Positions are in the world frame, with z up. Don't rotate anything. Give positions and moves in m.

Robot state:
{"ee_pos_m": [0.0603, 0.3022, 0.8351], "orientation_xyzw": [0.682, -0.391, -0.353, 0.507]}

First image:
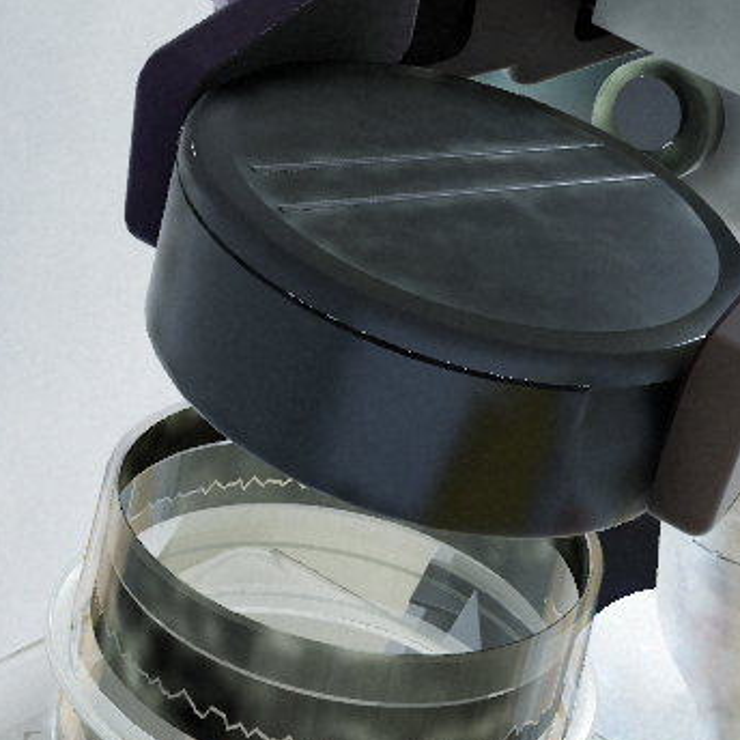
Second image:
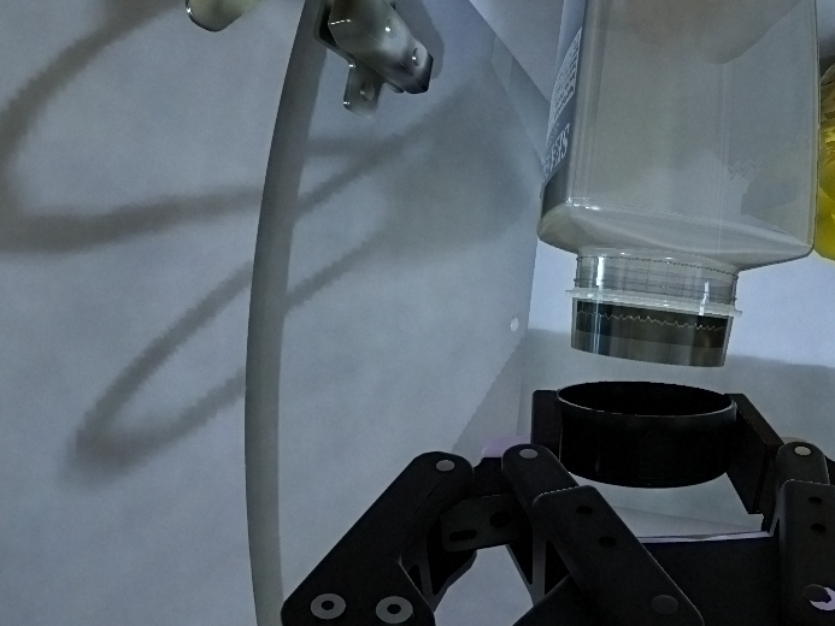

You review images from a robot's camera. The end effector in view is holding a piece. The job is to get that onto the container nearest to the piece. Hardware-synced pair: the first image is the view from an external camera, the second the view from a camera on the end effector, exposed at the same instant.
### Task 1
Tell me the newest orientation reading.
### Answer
[0.682, -0.391, -0.353, 0.507]
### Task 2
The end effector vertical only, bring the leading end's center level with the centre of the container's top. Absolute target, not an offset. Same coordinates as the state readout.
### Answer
[0.0603, 0.3022, 0.8238]
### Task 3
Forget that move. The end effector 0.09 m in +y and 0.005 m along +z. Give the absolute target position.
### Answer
[0.0603, 0.3922, 0.8401]
